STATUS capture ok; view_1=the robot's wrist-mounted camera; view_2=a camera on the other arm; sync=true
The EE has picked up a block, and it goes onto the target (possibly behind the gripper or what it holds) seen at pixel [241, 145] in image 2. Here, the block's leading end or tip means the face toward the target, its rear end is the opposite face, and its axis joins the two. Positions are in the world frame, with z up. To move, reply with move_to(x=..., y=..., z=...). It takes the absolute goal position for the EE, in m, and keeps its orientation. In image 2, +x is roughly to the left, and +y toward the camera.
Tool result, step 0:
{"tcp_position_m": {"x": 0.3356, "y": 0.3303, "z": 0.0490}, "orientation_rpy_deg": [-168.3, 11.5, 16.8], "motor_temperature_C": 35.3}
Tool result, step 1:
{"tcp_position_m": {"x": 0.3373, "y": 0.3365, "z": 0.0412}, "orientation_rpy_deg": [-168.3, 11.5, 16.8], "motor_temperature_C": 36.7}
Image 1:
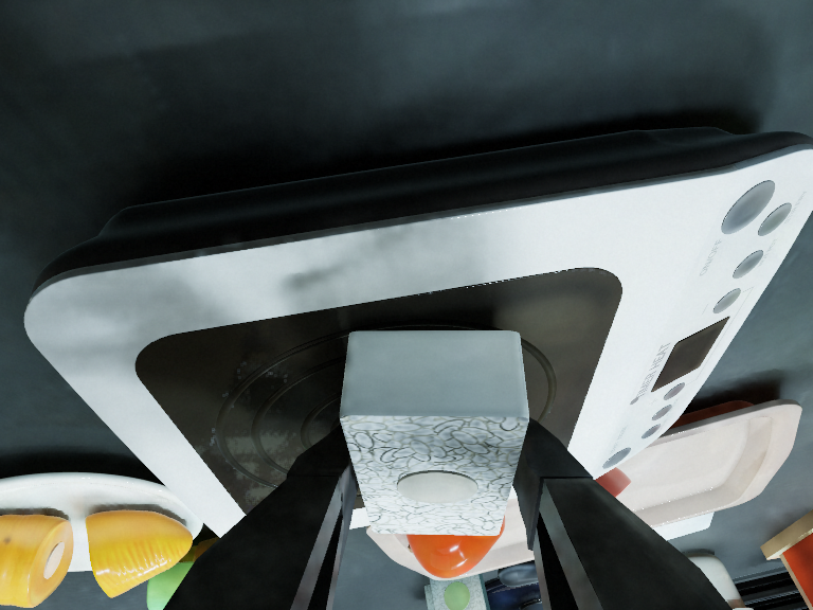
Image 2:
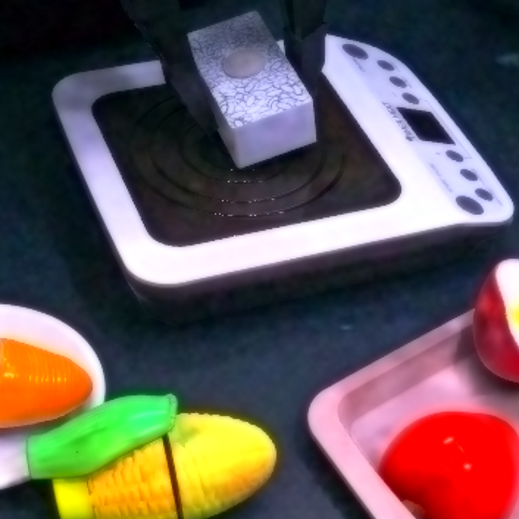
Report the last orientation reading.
[-168.3, 11.5, 16.8]
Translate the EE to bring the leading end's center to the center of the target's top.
move_to(x=0.3411, y=0.3554, z=0.0353)
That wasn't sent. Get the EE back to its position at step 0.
move_to(x=0.3356, y=0.3303, z=0.0490)
